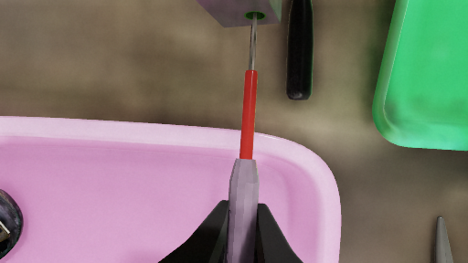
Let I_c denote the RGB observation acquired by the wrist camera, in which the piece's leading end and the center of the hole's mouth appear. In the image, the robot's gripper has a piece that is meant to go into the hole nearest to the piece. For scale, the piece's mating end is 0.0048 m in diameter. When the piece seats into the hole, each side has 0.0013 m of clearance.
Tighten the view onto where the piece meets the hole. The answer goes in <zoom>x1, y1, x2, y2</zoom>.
<zoom>180, 0, 300, 120</zoom>
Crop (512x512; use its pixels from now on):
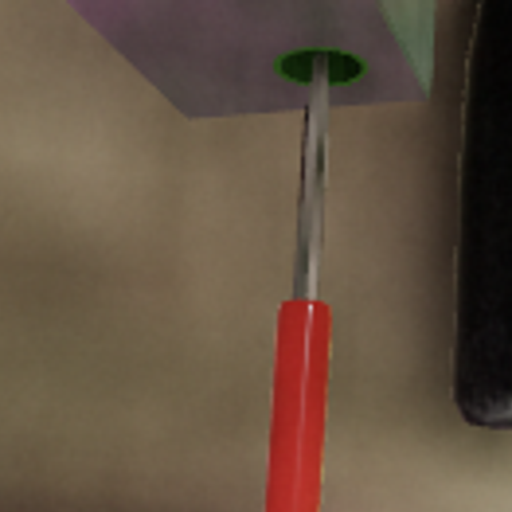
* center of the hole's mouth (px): (320, 67)
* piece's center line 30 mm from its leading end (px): (299, 398)
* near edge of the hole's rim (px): (321, 50)
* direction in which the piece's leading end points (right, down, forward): [0.07, -1.00, 0.05]
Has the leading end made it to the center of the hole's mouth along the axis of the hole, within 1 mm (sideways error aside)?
yes
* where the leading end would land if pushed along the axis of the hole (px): (321, 54)
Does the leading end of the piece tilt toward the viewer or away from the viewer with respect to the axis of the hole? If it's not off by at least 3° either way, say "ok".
ok
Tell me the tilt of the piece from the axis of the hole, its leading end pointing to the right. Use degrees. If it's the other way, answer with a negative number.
0
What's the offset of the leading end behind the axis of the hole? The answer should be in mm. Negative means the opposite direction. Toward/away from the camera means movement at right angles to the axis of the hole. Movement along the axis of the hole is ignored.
-2.7
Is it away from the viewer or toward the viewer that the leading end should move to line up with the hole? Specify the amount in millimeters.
away, 2.7 mm
